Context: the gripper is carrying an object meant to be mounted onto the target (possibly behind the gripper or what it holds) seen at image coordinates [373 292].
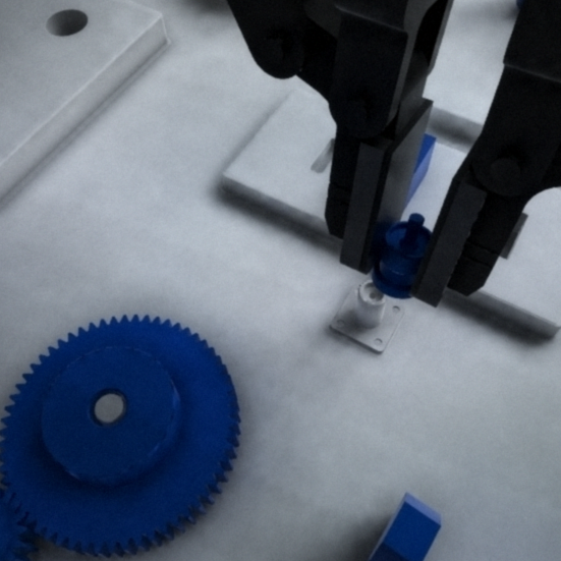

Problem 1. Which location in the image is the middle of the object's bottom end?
[397, 278]

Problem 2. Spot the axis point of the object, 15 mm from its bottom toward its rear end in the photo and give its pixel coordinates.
[410, 237]

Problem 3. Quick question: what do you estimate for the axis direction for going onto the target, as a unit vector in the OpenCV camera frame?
[0.02, 0.53, 0.84]

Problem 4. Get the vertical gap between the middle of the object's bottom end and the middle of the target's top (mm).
15.8

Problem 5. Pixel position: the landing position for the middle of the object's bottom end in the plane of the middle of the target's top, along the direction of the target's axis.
[389, 308]

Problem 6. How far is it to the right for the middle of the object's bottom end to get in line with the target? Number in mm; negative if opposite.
-5.4

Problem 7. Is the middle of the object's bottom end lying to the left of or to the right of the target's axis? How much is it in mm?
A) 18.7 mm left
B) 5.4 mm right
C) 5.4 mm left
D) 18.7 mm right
B

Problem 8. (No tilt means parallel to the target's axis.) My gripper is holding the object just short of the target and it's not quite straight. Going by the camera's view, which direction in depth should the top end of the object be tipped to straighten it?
Toward the camera

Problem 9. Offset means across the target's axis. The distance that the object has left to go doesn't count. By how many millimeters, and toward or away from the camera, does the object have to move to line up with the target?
3.8 mm away from the camera.
